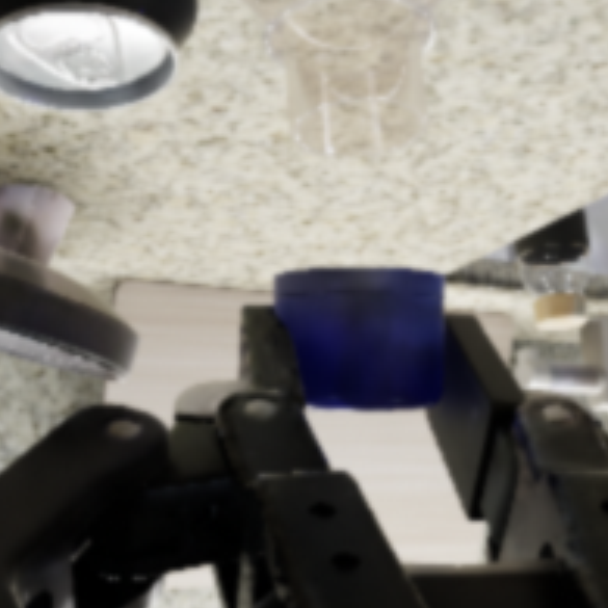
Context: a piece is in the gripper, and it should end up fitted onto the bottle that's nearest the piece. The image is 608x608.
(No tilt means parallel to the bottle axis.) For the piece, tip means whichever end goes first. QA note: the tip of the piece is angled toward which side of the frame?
Right
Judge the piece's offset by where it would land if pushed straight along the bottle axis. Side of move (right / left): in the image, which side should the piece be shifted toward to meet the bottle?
Right
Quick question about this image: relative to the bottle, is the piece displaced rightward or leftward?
It's displaced leftward.
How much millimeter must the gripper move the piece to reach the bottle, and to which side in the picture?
2.1 mm to the right
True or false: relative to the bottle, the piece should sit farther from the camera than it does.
False
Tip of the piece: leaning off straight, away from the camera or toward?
Toward
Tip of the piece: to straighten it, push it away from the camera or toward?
Away
